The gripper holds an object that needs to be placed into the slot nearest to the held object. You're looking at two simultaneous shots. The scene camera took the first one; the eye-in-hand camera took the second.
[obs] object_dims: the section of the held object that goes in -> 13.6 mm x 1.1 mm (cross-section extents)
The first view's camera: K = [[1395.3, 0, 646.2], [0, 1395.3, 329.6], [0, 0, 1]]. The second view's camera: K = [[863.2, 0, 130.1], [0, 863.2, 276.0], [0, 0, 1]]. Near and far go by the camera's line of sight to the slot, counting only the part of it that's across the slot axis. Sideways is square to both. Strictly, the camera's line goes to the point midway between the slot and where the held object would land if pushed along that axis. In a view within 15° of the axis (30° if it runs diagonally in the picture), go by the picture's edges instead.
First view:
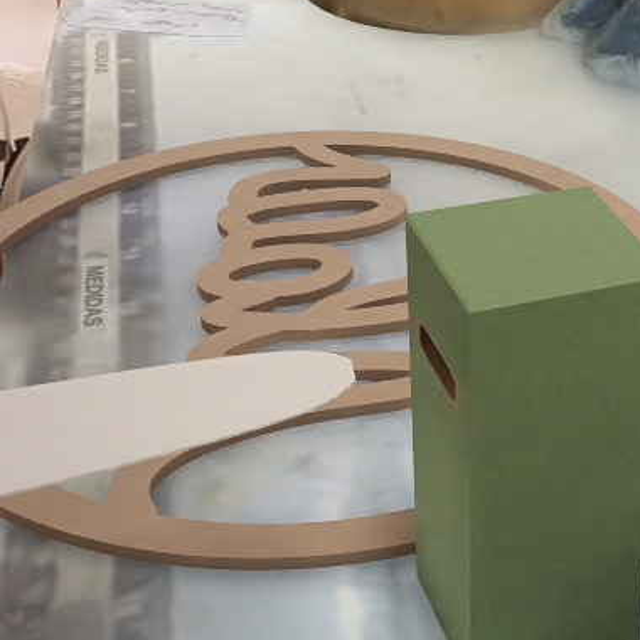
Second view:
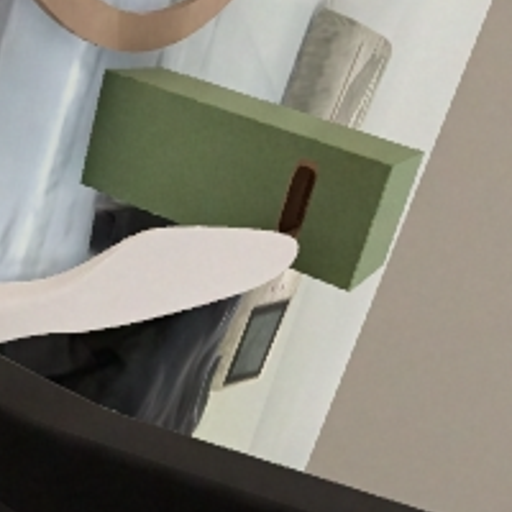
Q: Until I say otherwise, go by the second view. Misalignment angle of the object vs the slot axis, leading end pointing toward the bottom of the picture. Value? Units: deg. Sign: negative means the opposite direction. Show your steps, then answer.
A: Leading end at (291,258)
50 mm back along its center line: (176,273)
If it were straight, that would be at (190,316)
The difference has a component of 45.0 px toward the top of the picture
At about 5.91 px/mm, that's 45.0 / 5.91 = 7.6 mm
Its tail end leans asin(7.6 / 50) = 9° that way, so its leading end points toward the bottom of the picture
Final answer: 9
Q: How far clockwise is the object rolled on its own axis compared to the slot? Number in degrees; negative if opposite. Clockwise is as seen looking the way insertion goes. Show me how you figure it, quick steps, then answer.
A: Across its leading end, its midline runs from (284,270) to (299,246)
Matched to the slot, that would run from (287,272) to (296,244)
So it's rolled about 13° clockwise
Final answer: 13
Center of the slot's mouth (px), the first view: (437,362)
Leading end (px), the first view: (353,370)
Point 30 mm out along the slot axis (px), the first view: (242,400)
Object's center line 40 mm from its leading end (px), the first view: (63,430)
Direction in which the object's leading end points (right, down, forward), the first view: [0.95, -0.20, 0.25]
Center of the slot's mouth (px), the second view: (296,203)
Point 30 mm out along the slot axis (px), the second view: (246,224)
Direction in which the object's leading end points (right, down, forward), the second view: [0.55, -0.07, 0.83]
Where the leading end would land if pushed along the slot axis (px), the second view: (314,245)
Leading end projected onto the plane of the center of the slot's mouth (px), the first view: (453,350)
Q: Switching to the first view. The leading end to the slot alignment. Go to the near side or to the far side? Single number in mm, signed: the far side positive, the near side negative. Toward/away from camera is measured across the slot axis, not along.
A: 10.7
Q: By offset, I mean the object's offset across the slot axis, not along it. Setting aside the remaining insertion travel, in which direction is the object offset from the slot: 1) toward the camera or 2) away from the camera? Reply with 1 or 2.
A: 1
